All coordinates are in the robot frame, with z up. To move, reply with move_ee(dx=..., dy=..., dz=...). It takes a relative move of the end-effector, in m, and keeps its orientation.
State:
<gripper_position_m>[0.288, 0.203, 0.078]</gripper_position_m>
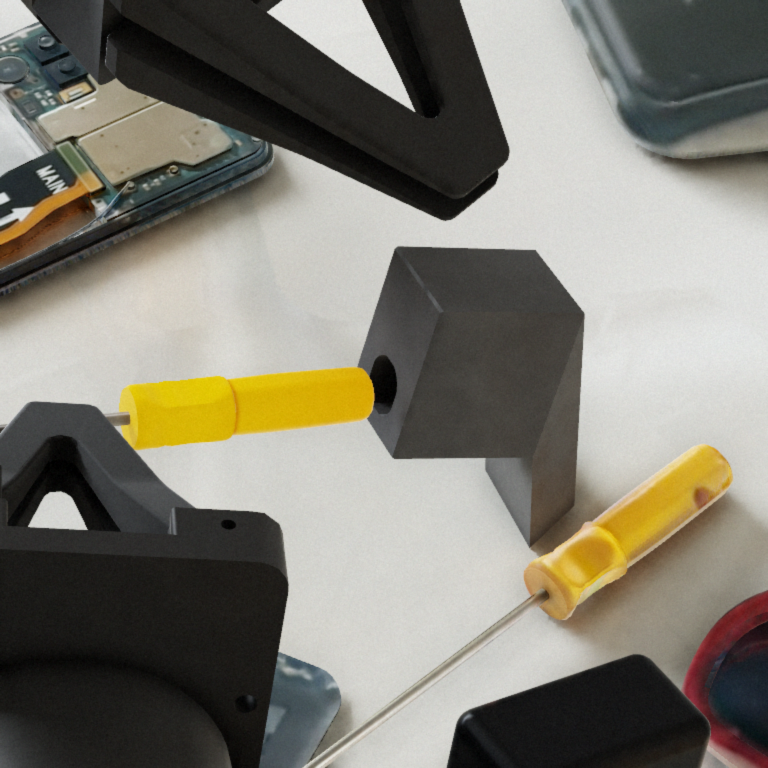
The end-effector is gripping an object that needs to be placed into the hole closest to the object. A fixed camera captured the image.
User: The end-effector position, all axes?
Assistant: [0.288, 0.203, 0.078]
